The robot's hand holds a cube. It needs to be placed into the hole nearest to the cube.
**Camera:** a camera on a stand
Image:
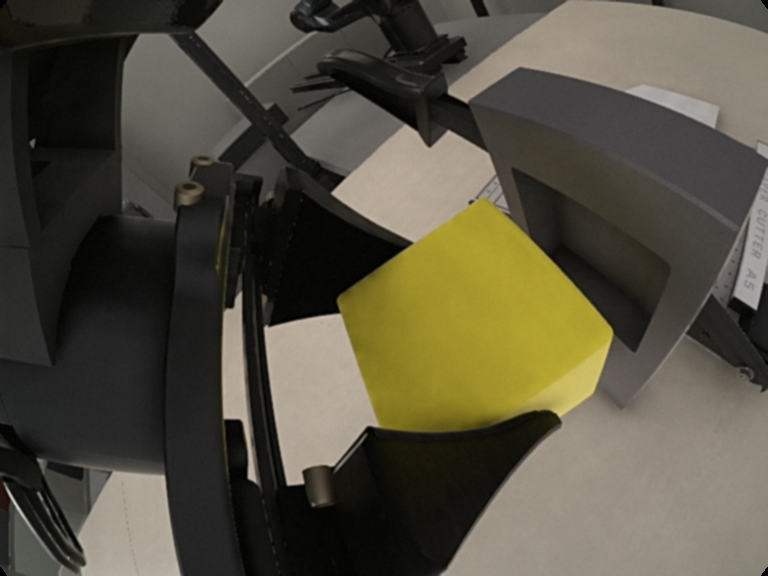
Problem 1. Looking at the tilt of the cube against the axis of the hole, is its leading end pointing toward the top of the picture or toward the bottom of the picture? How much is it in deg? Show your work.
Leading end at (551, 301)
50 mm back along its center line: (430, 380)
If it were straight, that would be at (439, 396)
The difference has a component of 17.9 px toward the top of the picture
At about 2.87 px/mm, that's 17.9 / 2.87 = 6.2 mm
Its back end leans asin(6.2 / 50) = 7° that way, so its leading end points toward the bottom of the picture
=> down, 7 degrees
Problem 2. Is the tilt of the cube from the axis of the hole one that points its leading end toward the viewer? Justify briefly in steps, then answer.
If it were straight, the cube would be seen about 73° from end-on
It's seen about 77° from end-on
Its back end leans 77 - 73 = 4° away from the viewer, so its leading end points toward the viewer
=> yes
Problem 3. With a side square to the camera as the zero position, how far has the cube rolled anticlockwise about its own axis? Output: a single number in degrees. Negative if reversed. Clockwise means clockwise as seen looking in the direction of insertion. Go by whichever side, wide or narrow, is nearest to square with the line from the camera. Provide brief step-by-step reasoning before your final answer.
Across its leading end, its midline runs from (504, 247) to (604, 369)
Square to the camera, that would run from (501, 231) to (596, 373)
So it's rolled about 25° anticlockwise
=> 25
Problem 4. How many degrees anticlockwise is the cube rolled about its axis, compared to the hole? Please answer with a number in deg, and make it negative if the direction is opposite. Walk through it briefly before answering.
Across its leading end, its midline runs from (504, 247) to (604, 369)
Matched to the hole, that would run from (504, 248) to (604, 369)
So it's rolled about 0°
=> 0
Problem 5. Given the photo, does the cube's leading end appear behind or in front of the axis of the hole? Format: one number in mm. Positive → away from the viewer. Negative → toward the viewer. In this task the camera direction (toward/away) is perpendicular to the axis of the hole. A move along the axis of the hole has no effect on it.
0.4
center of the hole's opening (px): (584, 266)
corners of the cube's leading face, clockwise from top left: (484, 193), (617, 331), (595, 391), (517, 286)
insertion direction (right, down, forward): [0.76, -0.64, -0.07]
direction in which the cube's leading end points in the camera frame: [0.81, -0.56, -0.17]
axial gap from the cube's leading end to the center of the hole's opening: 18.1 mm
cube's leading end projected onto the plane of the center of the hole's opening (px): (585, 267)
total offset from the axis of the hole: 0.5 mm
